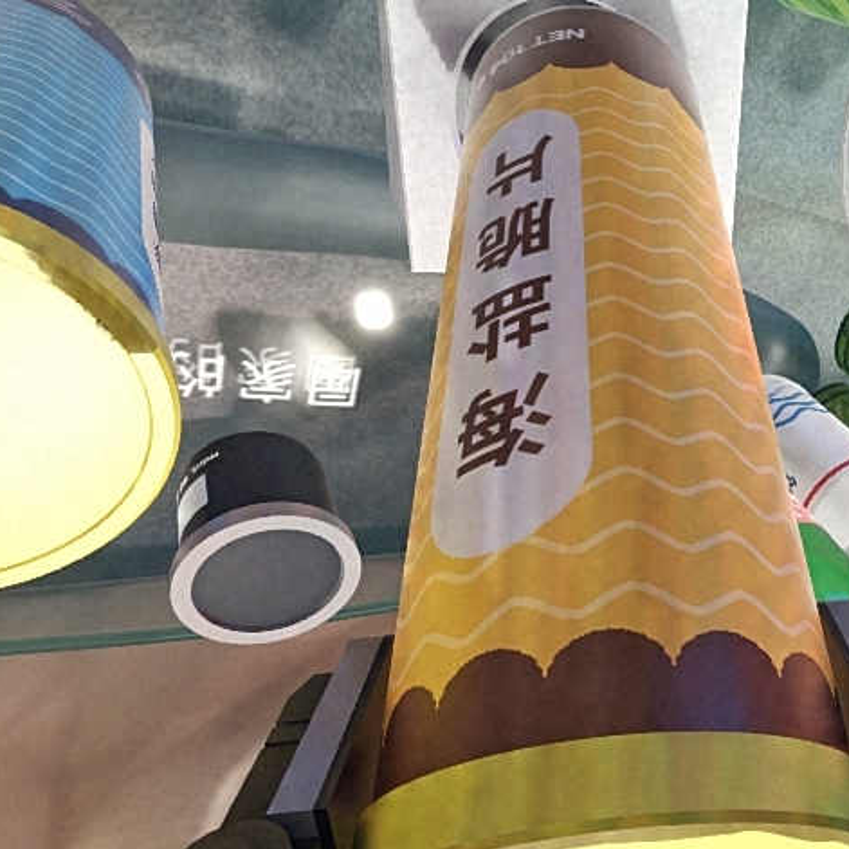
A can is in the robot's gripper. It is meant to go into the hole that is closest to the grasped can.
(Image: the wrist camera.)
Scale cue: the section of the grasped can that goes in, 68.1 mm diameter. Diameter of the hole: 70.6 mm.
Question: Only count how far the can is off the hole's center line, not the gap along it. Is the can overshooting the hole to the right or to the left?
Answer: right
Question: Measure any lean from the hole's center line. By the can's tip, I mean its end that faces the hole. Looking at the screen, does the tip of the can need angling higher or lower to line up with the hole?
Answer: Lower
